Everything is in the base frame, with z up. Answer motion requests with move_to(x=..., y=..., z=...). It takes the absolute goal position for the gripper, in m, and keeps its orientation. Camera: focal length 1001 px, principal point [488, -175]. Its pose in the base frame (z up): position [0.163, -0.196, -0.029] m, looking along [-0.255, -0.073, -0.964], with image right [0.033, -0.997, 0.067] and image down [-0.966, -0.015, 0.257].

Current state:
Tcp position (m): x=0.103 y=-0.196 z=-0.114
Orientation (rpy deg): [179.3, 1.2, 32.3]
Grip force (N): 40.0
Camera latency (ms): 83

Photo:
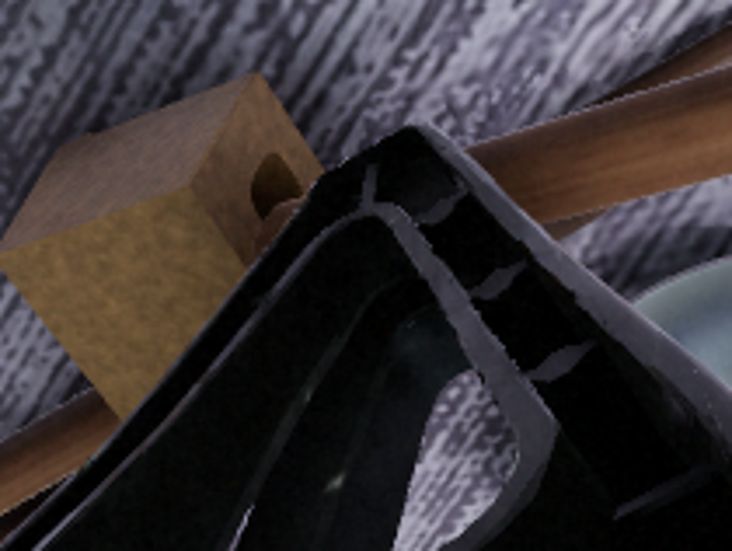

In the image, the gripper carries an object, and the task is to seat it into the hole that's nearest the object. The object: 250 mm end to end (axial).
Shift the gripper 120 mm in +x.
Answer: move_to(x=0.223, y=-0.196, z=-0.114)

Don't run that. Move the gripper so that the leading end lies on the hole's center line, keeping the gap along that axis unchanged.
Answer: move_to(x=0.104, y=-0.198, z=-0.122)
